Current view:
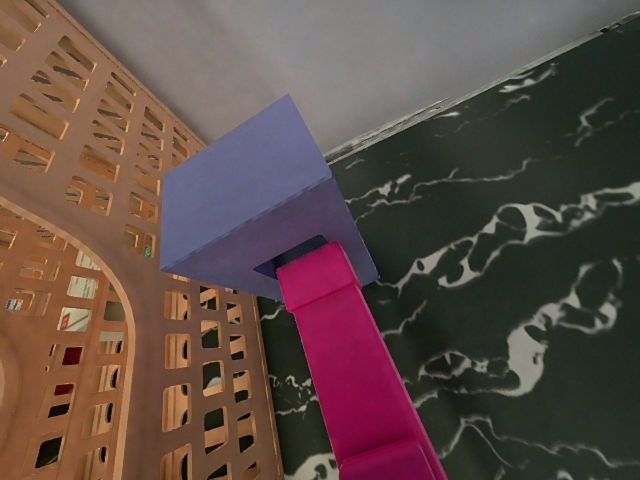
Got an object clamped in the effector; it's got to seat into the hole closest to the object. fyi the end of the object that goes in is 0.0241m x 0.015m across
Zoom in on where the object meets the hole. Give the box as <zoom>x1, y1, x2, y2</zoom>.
<zoom>170, 100, 550, 480</zoom>
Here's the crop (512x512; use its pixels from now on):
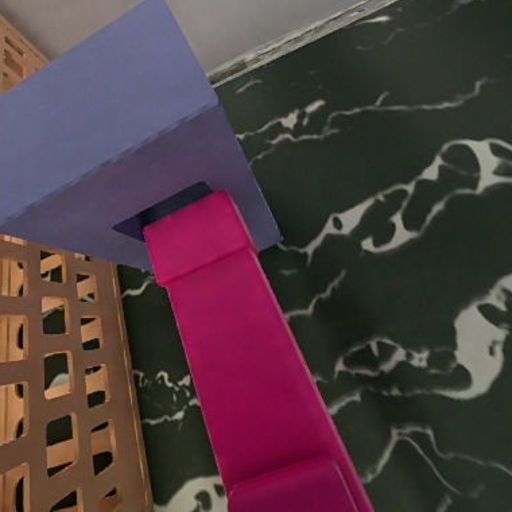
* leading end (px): (191, 215)
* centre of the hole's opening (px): (170, 215)
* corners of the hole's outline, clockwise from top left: (108, 228), (202, 179), (224, 204), (145, 243)
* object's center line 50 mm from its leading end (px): (274, 441)
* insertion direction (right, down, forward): [-0.33, -0.81, 0.49]
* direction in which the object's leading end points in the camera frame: [-0.33, -0.81, 0.48]
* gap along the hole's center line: 2.1 mm
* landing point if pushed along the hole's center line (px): (189, 209)
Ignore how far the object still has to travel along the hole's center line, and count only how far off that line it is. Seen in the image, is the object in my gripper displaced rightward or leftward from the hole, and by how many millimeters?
Rightward, 5.4 mm
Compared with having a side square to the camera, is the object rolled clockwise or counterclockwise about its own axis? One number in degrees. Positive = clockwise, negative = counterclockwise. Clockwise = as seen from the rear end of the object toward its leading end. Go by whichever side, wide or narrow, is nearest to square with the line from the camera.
-13
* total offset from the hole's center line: 5.4 mm
